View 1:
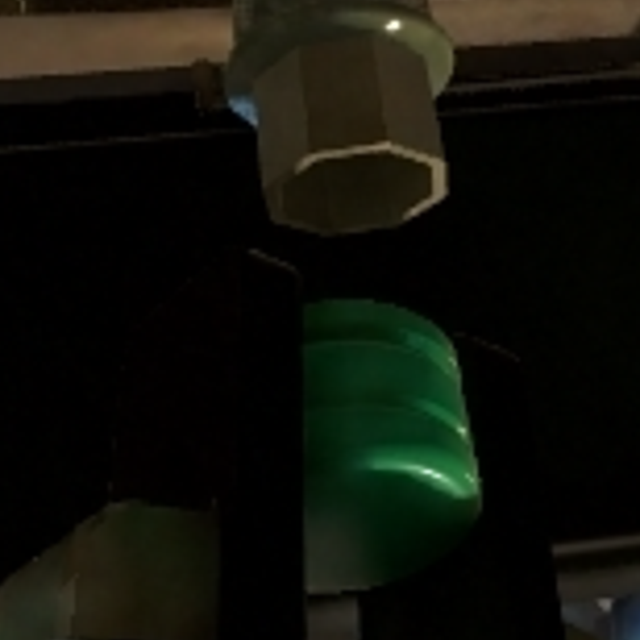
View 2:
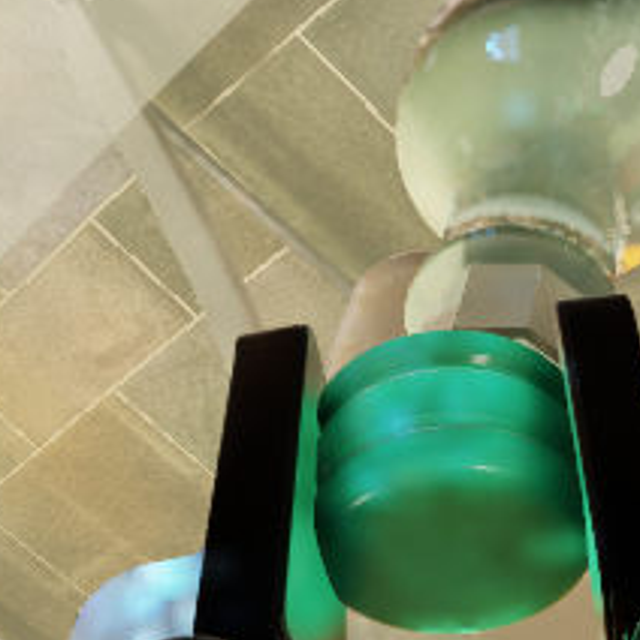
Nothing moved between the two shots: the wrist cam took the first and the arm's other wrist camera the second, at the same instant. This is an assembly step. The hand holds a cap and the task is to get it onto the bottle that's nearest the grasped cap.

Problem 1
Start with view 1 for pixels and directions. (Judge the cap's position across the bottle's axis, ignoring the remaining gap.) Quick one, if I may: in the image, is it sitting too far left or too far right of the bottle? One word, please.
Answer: left

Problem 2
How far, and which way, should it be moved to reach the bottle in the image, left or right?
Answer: 5 mm right

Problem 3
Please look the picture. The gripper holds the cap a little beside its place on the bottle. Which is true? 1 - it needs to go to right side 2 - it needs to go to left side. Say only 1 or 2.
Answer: 1

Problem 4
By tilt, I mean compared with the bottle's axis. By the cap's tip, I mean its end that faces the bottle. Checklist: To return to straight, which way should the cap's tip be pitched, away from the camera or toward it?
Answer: The tip should be pitched 14° toward the camera.

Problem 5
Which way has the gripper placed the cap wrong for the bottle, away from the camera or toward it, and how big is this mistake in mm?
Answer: Away from the camera, 8 mm.
